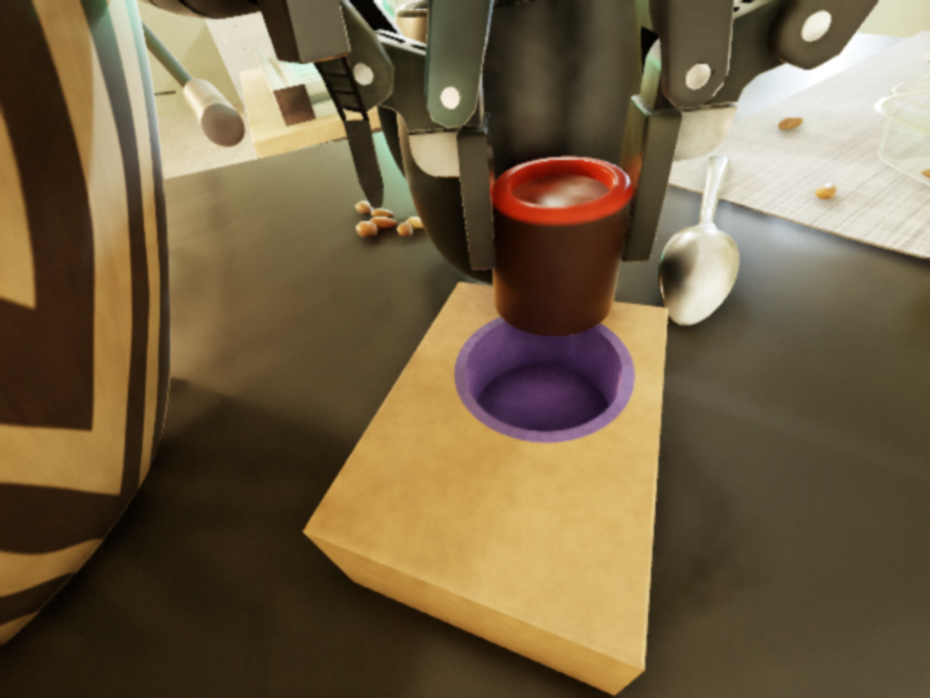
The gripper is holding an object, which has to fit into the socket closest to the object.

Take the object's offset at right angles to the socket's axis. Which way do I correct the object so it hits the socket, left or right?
left
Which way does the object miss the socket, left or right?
right
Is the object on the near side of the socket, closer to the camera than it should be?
No
